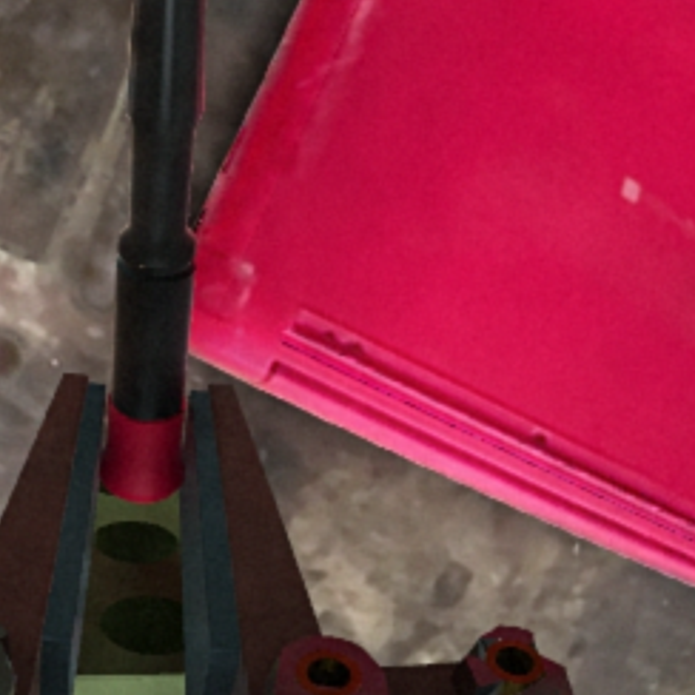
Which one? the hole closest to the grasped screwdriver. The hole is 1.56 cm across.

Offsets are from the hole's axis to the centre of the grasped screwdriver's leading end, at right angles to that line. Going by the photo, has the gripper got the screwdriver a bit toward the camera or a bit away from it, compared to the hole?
A bit toward the camera, 7.7 mm.
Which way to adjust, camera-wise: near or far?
Far.
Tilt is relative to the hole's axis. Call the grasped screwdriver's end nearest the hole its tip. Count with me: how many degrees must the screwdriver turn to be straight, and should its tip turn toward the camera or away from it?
18.1 degrees, toward the camera.
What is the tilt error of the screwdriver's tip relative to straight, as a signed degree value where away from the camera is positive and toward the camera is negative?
+18.1°
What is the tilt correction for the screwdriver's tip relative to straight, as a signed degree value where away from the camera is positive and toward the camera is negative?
-18.1°
